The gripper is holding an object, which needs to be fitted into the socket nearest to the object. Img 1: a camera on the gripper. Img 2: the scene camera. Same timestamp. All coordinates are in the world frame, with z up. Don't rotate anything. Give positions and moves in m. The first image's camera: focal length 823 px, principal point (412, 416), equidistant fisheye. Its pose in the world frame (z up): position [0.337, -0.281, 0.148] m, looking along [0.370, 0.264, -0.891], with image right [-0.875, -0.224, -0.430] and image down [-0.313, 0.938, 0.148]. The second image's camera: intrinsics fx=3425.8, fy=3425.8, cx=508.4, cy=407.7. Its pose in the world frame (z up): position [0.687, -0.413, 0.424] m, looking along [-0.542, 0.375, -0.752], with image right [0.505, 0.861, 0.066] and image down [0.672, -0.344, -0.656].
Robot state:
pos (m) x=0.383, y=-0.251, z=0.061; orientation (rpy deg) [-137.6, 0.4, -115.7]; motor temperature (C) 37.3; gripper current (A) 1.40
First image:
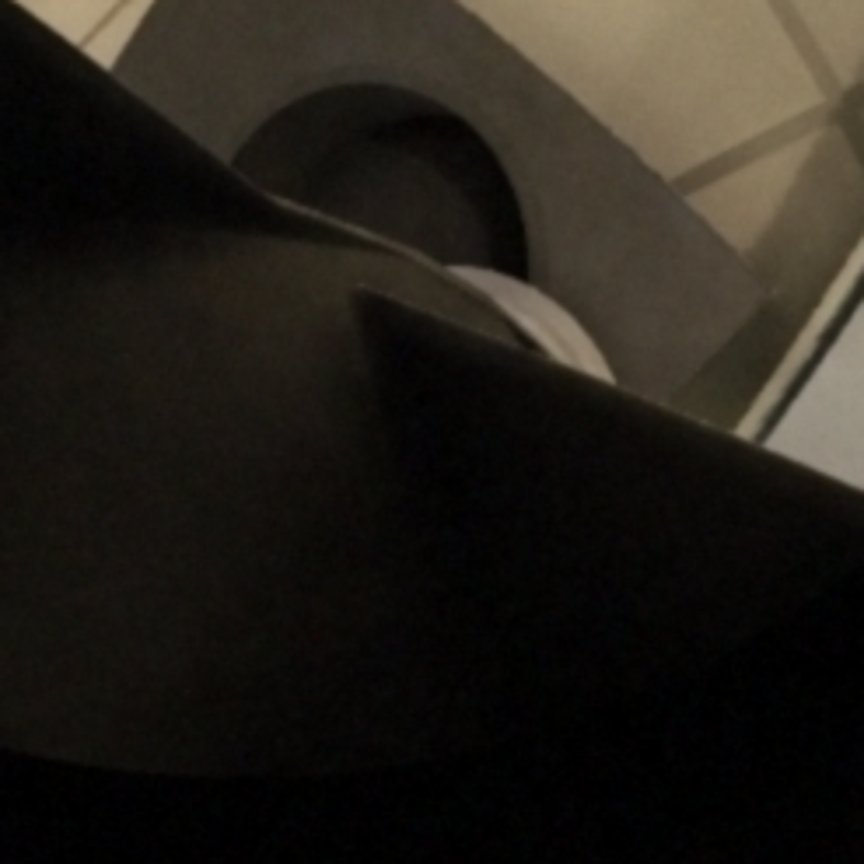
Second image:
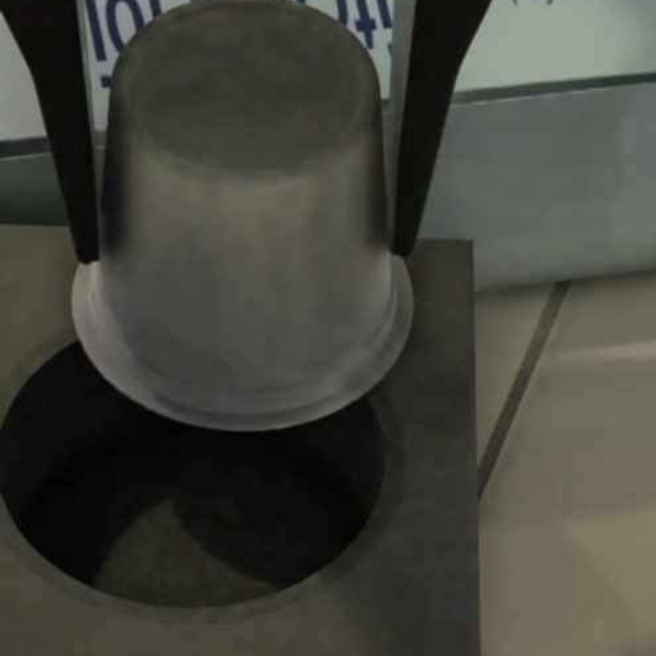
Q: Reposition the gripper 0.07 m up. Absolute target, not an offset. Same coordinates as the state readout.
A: x=0.383, y=-0.251, z=0.131
